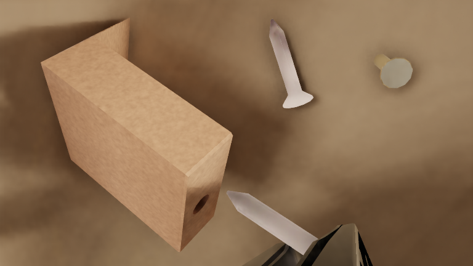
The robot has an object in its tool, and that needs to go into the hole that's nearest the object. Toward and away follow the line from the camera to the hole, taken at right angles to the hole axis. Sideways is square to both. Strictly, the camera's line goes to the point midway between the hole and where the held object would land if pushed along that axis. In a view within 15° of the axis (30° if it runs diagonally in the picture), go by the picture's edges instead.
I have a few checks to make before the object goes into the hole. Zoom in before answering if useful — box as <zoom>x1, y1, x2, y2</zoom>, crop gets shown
<zoom>170, 96, 340, 266</zoom>
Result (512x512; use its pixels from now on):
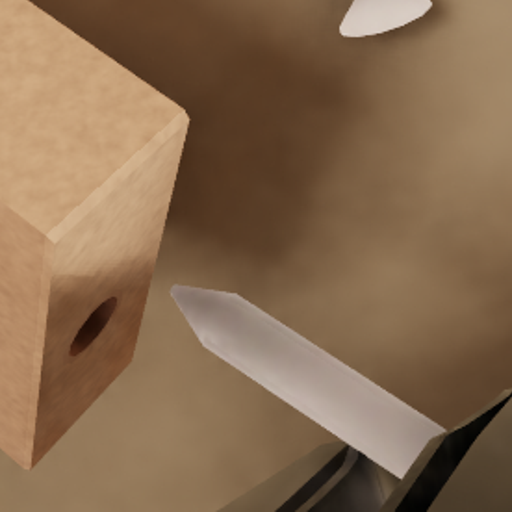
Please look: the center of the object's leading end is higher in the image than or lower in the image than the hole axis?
Higher
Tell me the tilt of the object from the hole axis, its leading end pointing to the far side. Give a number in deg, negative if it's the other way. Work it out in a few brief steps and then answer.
If it were straight, the object would be seen about 77° from end-on
It's seen about 74° from end-on
Its rear end leans 77 - 74 = 3° to the near side, so its leading end points to the far side
Final answer: 3
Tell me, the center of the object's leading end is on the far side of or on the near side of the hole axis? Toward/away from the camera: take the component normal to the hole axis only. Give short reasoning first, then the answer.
Leading end at (172, 288), hole at (93, 326)
Gap along the axis ≈ 2.3 mm
Pushed straight in, it lands at (147, 269)
Its miss has a component of 8.8 px to the far side
Scale that way ≈ 3.59 px/mm
Offset = 8.8 / 3.59 = 2.5 mm
Final answer: Far side
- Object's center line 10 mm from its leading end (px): (290, 366)
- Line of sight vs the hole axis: 75°
